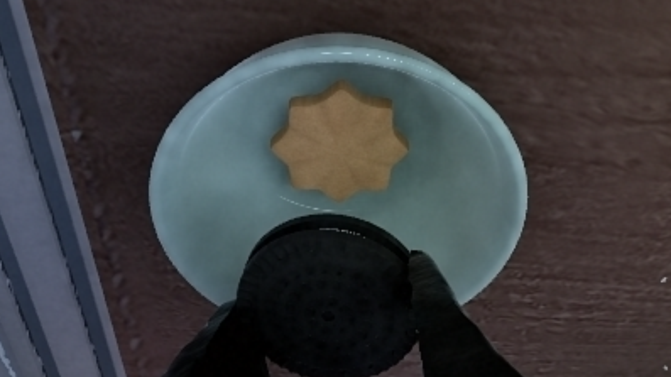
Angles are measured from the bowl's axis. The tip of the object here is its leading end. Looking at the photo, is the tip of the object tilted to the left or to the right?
To the right.
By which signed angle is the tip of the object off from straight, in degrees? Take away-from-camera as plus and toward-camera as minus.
+7°
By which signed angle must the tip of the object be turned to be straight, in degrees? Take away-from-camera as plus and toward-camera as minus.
-7°
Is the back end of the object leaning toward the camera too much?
Yes
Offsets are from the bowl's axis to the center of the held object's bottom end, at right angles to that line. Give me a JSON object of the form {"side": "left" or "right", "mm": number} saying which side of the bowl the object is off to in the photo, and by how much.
{"side": "left", "mm": 1}
